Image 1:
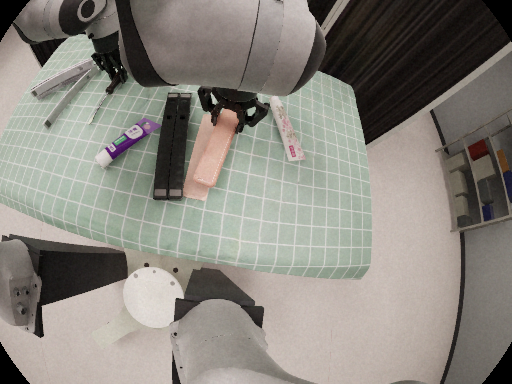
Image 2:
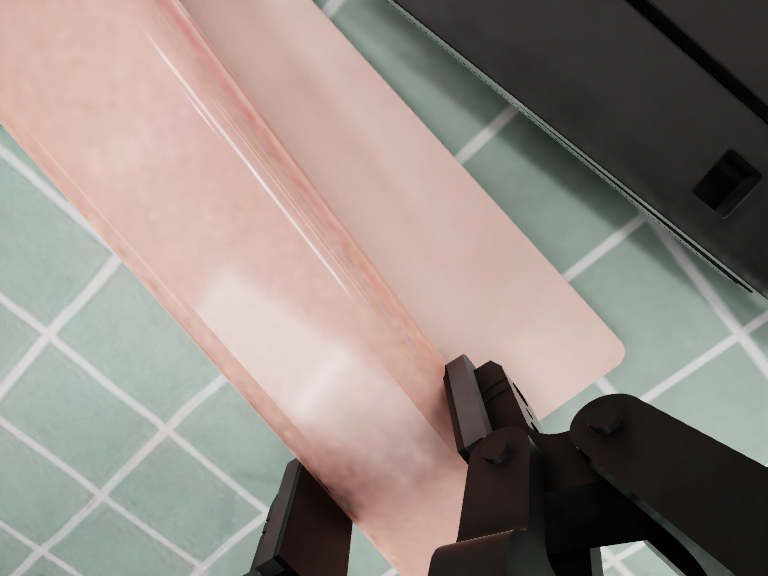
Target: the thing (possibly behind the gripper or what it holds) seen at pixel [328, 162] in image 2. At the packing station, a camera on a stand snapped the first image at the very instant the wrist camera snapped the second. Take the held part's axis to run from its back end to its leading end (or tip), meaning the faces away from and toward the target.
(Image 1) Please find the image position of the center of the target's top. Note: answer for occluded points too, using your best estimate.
[204, 152]

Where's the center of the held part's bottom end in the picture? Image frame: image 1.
[219, 144]

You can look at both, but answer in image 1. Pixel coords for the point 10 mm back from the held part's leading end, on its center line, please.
[219, 141]

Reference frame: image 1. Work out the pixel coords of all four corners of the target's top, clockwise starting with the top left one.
[203, 113], [224, 117], [206, 201], [181, 196]

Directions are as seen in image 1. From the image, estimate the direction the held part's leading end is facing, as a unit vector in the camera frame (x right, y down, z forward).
[-0.24, 0.27, 0.93]

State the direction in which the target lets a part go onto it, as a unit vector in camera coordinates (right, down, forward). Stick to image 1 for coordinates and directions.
[-0.27, 0.28, 0.92]

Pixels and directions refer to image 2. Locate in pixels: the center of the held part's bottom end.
[296, 300]

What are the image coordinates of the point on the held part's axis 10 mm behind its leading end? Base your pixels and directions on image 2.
[288, 313]

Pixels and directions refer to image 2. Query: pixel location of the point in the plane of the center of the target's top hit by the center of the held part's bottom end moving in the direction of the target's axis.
[307, 279]

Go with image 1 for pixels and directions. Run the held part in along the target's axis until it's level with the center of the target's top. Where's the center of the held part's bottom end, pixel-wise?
[218, 148]

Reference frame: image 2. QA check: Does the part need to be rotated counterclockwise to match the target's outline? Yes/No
Yes

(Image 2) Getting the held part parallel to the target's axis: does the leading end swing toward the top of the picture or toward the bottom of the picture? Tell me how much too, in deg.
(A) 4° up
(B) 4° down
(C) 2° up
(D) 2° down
C

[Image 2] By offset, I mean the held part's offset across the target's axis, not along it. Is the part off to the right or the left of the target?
It's off to the left.

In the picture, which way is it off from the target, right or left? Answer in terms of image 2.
left

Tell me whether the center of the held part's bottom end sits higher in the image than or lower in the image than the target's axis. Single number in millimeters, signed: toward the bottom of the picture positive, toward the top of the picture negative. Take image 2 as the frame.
33.2

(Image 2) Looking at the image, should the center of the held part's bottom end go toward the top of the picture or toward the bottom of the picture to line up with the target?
Up

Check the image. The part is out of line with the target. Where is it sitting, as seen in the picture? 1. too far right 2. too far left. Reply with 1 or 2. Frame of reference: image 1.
1

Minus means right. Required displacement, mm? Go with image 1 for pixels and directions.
29.7 mm

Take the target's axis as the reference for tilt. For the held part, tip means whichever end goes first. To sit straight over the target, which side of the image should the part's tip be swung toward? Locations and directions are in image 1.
Left

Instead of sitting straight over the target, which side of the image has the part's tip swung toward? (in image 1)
Right
